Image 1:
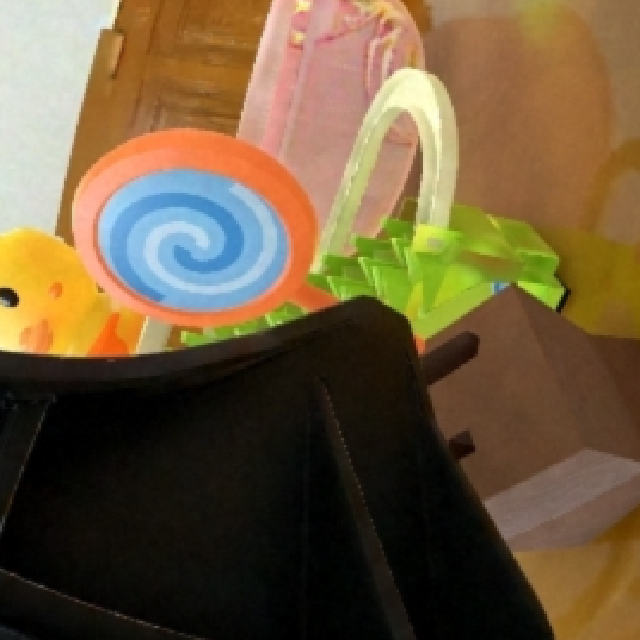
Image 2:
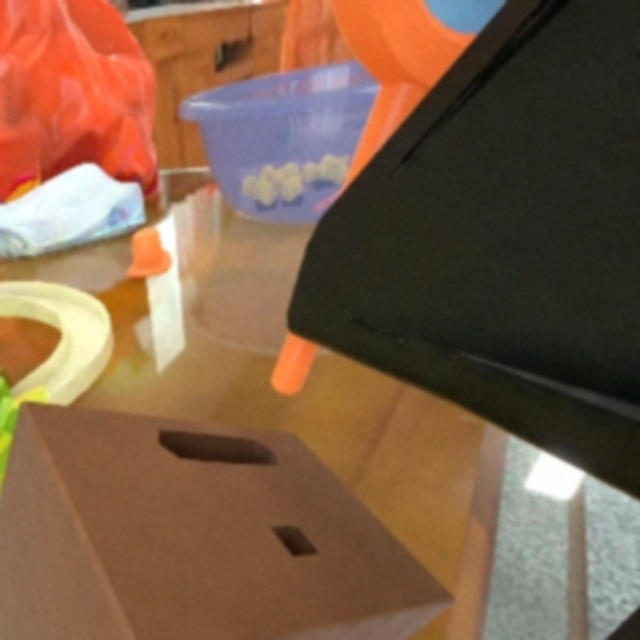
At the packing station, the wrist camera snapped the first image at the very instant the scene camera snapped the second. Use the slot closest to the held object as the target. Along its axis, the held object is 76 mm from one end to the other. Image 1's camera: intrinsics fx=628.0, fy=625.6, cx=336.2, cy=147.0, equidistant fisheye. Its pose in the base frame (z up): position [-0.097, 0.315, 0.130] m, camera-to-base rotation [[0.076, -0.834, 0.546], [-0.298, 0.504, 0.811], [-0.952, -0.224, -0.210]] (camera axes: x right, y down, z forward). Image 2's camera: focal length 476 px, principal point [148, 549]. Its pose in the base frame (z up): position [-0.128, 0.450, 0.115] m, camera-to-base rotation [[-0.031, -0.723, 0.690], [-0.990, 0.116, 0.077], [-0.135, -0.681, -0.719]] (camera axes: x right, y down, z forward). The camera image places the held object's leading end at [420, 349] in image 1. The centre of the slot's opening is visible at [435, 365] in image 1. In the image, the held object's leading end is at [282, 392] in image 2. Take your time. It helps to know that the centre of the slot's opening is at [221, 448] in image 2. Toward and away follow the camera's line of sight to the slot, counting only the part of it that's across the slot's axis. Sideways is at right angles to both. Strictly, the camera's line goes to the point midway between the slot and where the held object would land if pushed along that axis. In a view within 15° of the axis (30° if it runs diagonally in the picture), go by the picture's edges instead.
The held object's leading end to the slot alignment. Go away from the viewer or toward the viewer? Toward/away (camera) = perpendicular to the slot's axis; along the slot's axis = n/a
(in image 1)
away
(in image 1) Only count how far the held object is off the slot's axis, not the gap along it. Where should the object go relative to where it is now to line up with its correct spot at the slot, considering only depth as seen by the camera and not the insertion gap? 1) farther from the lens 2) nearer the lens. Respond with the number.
1
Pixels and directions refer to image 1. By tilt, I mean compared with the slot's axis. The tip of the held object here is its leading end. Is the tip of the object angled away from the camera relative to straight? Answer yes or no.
no
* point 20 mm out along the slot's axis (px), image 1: [379, 341]
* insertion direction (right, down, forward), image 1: [0.68, 0.48, 0.55]
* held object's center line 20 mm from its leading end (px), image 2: [344, 236]
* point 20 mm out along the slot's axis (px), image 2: [290, 327]
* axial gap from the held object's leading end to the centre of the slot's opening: 11.6 mm
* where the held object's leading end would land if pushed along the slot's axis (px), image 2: [244, 455]
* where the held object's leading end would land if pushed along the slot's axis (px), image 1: [451, 362]
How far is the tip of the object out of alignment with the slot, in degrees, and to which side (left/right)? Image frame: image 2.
10 degrees, right
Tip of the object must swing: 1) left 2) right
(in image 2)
1
